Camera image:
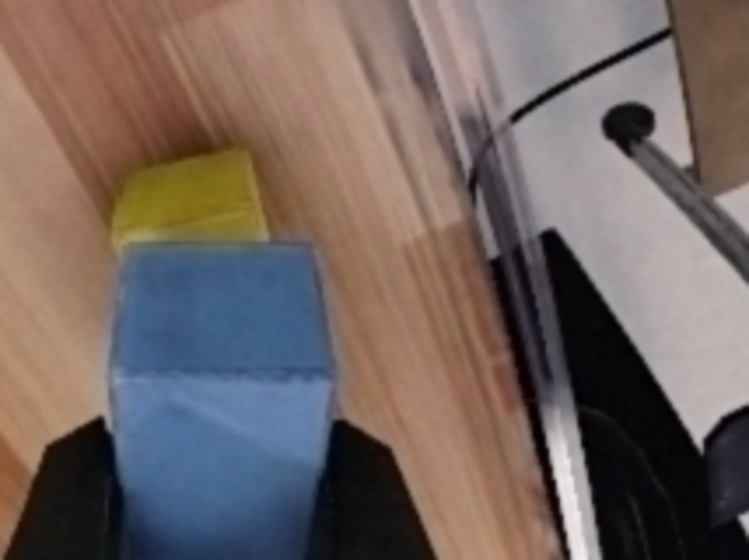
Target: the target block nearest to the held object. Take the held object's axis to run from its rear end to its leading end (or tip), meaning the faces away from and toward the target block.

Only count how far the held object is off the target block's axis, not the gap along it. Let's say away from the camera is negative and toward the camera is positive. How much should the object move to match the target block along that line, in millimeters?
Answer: -13 mm

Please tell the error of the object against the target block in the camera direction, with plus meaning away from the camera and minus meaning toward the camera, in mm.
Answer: -13 mm

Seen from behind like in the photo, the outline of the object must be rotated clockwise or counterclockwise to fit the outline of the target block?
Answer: counterclockwise

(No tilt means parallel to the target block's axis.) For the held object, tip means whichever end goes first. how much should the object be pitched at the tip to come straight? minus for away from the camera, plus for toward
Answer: -5.3°
